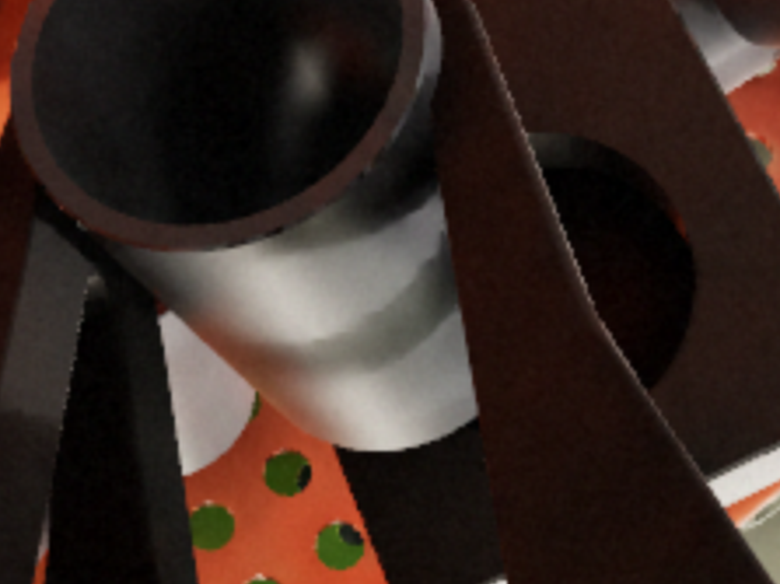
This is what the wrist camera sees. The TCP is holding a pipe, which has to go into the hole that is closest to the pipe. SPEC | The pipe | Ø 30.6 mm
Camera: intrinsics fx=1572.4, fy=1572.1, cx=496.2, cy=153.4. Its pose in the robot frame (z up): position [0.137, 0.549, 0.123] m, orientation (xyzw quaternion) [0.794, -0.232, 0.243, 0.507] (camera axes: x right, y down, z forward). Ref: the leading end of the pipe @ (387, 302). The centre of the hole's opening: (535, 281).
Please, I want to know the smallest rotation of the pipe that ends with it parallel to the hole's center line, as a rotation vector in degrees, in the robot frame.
[3, 0, 4]
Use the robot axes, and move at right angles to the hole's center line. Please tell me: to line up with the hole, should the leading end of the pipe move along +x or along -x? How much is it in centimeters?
1.30 cm +x
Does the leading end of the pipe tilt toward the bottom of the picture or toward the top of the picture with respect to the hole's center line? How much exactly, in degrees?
4.7 degrees down
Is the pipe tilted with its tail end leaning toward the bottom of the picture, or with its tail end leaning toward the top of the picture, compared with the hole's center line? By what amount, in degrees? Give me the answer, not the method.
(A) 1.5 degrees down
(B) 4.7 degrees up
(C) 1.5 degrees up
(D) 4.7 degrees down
B
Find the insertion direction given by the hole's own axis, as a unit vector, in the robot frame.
[0.07, -1.00, 0.00]
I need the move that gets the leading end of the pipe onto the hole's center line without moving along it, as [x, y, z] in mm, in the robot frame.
[13.0, 1.0, 6.6]
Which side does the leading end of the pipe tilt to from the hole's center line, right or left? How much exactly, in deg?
1.1 degrees left
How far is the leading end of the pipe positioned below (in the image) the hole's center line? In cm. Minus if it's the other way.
0.31
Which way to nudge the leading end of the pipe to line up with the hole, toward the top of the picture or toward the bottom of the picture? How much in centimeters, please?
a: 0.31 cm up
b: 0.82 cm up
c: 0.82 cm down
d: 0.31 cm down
a
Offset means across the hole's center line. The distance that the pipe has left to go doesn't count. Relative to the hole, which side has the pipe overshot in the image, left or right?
Left
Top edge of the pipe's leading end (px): (393, 164)
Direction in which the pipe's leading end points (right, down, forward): [0.16, 0.41, 0.90]
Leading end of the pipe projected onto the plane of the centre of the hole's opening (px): (401, 316)
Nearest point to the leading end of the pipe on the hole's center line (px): (526, 266)
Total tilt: 4.9 degrees
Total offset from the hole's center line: 1.46 cm
